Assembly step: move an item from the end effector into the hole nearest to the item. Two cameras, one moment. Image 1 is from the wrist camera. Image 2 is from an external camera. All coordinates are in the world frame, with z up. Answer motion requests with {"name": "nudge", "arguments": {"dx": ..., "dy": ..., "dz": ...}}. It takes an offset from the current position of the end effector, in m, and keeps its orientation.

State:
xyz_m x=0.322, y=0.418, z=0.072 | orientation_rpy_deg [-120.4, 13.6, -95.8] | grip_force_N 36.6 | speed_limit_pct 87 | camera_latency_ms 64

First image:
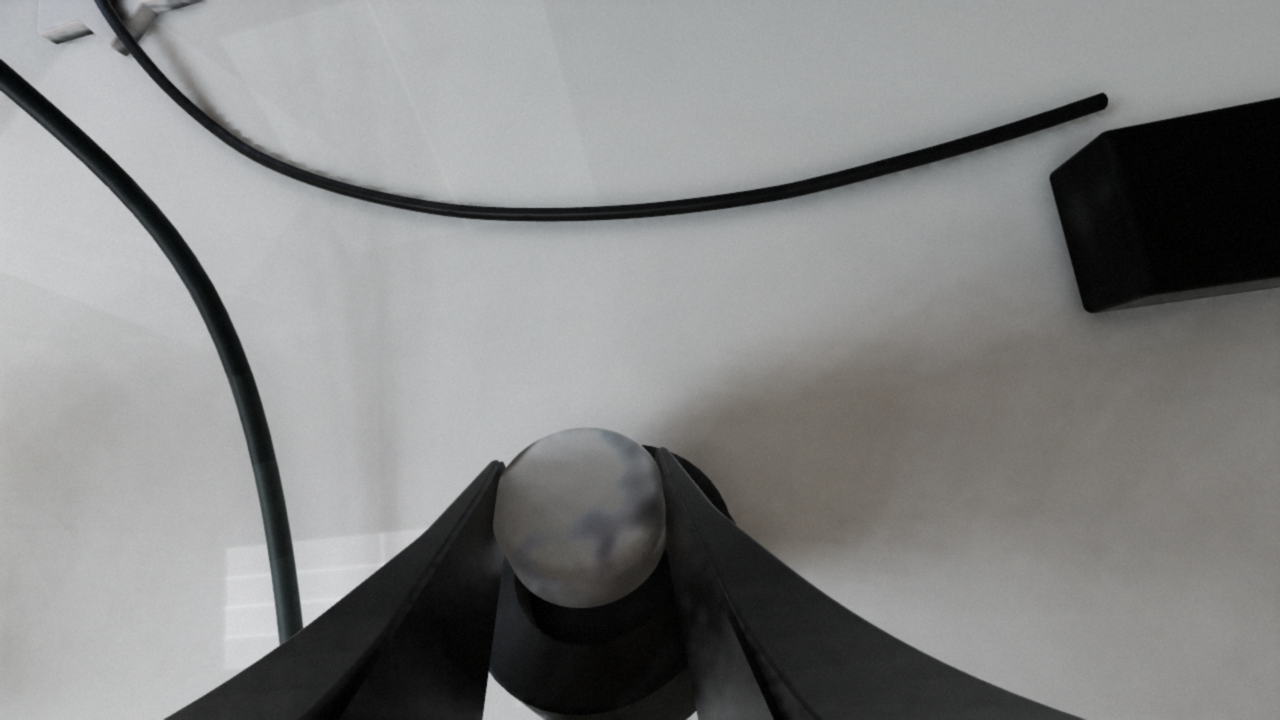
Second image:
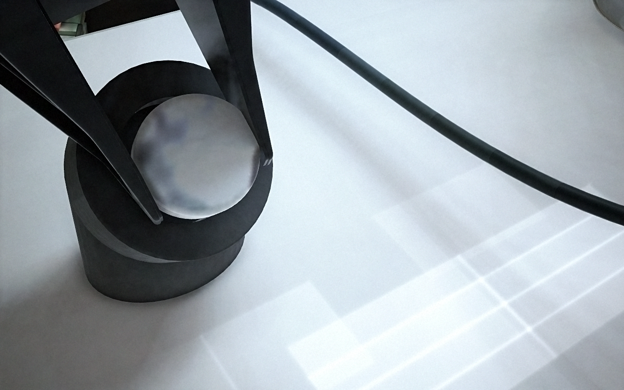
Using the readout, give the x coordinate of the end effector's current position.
0.322 m
